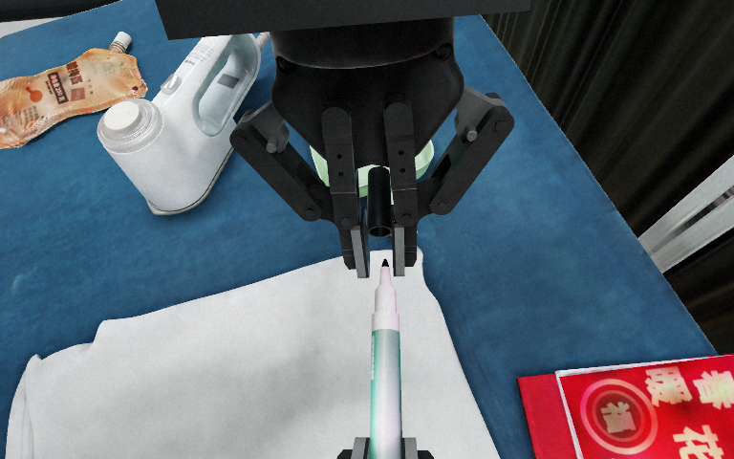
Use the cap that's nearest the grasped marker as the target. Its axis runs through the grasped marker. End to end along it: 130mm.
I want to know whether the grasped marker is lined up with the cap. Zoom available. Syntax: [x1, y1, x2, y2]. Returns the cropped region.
[340, 200, 450, 310]
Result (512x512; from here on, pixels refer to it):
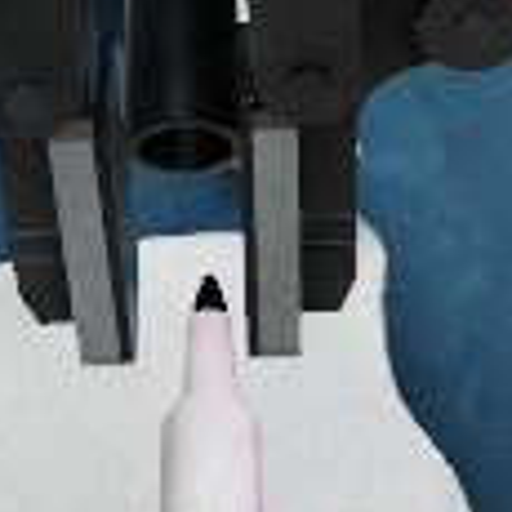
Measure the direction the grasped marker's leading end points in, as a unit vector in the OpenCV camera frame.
[0.02, -0.84, 0.54]
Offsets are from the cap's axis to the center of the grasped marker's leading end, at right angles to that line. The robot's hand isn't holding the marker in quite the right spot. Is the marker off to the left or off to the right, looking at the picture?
It's off to the right.
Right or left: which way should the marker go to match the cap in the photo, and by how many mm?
Left, 2.7 mm
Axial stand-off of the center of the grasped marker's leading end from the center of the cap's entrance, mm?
19.0 mm
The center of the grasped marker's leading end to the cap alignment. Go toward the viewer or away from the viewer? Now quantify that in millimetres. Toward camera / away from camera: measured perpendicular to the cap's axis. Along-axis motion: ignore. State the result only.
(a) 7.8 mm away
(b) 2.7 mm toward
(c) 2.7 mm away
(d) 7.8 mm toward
c
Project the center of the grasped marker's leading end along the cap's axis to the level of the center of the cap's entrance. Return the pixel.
(206,139)
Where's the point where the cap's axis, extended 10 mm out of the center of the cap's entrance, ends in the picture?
(186,220)
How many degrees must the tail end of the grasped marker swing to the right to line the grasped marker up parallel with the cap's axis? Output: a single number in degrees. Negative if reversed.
+1
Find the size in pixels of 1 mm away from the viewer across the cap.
3.5
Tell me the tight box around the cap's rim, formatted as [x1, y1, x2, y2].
[137, 127, 233, 170]
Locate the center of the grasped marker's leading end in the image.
(209,276)
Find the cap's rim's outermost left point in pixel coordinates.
(137,150)
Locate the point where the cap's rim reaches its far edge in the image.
(186,170)
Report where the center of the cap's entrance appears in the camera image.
(185,149)
